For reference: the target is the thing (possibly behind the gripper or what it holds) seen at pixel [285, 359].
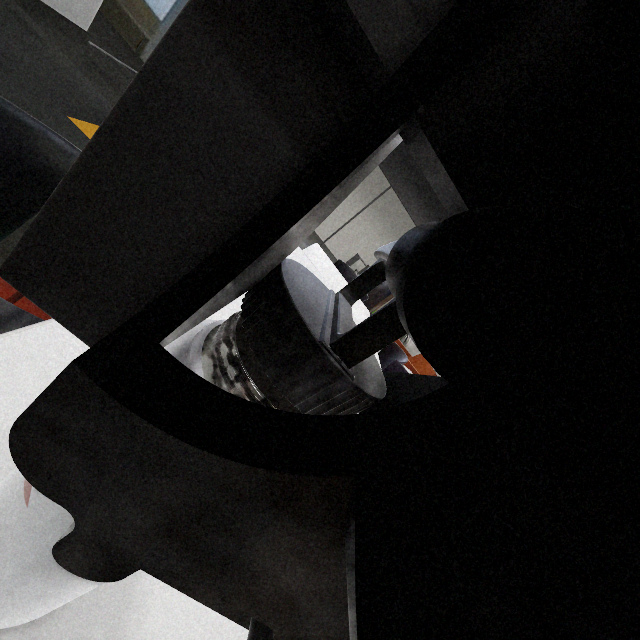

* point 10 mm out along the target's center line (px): [302, 347]

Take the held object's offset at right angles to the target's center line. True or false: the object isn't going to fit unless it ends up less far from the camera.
True

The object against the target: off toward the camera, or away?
away
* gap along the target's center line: 7 mm
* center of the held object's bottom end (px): [300, 350]
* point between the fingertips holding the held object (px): [317, 326]
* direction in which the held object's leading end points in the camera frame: [-0.77, 0.57, 0.28]
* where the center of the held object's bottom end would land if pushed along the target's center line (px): [288, 358]
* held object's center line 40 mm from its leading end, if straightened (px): [374, 297]
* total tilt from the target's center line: 1.0°
